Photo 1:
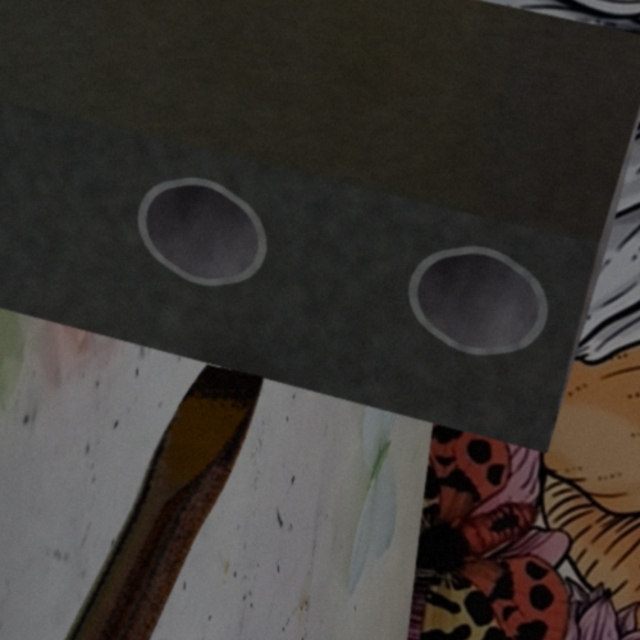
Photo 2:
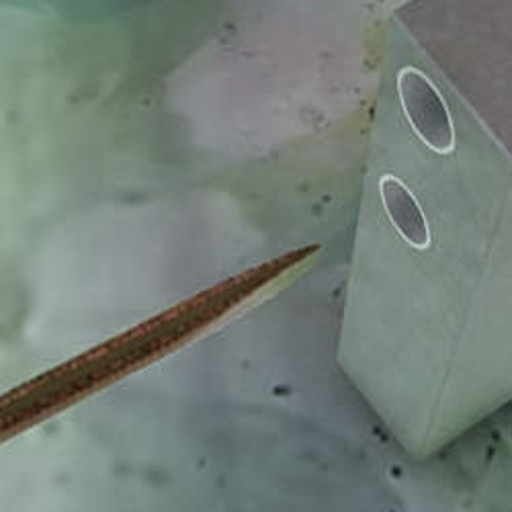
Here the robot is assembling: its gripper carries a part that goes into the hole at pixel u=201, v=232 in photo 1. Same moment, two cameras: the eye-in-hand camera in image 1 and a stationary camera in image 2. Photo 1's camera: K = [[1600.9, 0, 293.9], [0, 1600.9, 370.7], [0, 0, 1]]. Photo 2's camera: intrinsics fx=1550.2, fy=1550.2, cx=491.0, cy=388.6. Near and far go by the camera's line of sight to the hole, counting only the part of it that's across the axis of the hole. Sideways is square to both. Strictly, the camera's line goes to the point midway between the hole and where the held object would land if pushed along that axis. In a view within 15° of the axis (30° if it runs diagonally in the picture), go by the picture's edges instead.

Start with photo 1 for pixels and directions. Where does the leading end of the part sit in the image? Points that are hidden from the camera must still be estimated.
(234, 374)
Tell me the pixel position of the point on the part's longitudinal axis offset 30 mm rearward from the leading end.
(120, 611)
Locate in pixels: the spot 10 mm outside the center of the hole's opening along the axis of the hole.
(162, 289)
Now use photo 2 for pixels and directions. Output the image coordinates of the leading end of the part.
(316, 254)
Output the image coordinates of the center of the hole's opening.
(404, 212)
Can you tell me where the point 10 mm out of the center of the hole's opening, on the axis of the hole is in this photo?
(344, 249)
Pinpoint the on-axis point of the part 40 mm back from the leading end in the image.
(28, 404)
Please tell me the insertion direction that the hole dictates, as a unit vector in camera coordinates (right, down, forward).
[0.78, -0.53, 0.33]
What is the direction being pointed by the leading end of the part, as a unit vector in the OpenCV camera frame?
[0.80, -0.47, 0.38]
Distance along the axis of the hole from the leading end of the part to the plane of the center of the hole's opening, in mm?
16.4 mm
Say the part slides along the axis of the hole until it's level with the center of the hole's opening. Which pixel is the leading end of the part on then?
(420, 191)
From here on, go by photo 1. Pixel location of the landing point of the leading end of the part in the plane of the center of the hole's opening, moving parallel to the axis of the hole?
(292, 273)
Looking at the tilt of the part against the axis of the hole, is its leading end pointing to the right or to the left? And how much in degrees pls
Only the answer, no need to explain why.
Left, 2 deg
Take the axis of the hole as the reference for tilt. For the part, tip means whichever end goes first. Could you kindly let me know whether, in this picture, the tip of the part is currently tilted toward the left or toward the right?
The tip is tilted toward the left.
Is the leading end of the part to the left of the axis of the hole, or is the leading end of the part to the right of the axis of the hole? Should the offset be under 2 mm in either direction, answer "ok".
Right
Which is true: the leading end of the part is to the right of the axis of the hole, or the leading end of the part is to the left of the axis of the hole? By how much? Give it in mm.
Right, 9.0 mm
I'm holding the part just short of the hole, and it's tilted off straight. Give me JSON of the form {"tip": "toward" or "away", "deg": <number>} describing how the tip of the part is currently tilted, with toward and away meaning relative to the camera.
{"tip": "away", "deg": 4}
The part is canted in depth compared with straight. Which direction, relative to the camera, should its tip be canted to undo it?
Toward the camera
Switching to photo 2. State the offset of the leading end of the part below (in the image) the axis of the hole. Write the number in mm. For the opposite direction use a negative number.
-1.3
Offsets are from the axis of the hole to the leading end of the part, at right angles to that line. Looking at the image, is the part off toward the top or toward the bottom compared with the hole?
It's off toward the top of the image.
